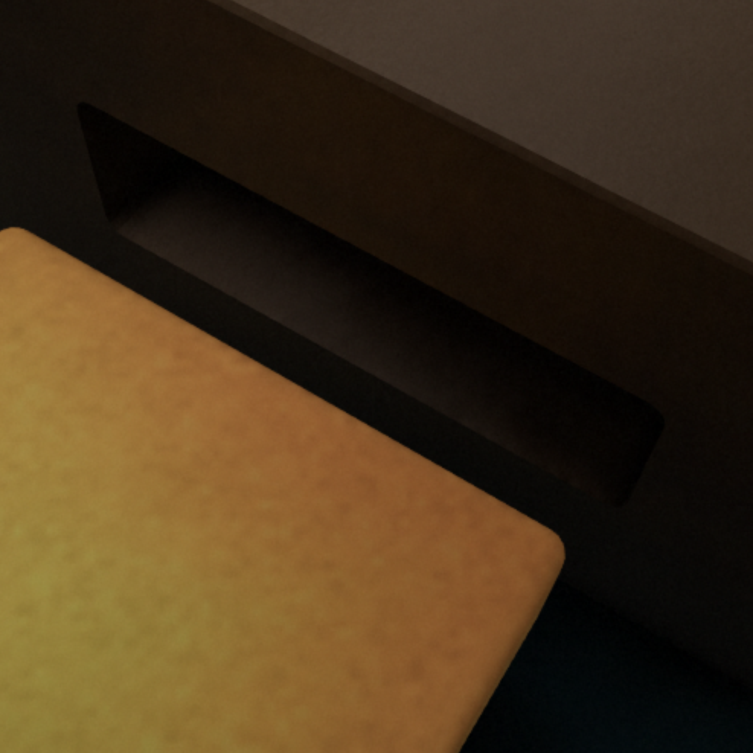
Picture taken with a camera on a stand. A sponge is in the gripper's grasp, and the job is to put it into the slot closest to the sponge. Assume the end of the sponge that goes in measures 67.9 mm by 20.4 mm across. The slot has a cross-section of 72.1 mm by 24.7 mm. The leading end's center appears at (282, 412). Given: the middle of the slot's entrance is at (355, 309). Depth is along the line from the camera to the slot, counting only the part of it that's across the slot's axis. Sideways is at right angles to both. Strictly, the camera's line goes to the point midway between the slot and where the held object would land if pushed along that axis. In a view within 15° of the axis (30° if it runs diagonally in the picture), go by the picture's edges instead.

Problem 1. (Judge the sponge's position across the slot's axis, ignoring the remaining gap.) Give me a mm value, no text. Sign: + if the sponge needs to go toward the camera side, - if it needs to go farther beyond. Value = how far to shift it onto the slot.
2.4

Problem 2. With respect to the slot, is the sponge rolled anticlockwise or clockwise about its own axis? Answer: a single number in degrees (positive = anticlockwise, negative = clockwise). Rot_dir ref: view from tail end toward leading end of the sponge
-1

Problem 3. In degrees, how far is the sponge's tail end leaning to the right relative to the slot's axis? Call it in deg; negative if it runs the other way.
0

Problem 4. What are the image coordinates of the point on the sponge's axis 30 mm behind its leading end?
(95, 658)

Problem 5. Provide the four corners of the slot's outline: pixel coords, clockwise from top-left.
(72, 94), (670, 414), (622, 513), (109, 228)

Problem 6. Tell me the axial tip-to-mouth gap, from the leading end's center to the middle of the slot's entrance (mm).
13.6 mm

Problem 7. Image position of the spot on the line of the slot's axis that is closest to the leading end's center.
(283, 402)

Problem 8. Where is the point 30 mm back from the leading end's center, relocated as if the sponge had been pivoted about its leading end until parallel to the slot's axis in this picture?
(94, 657)

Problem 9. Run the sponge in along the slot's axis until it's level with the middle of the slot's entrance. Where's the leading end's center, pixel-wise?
(353, 320)
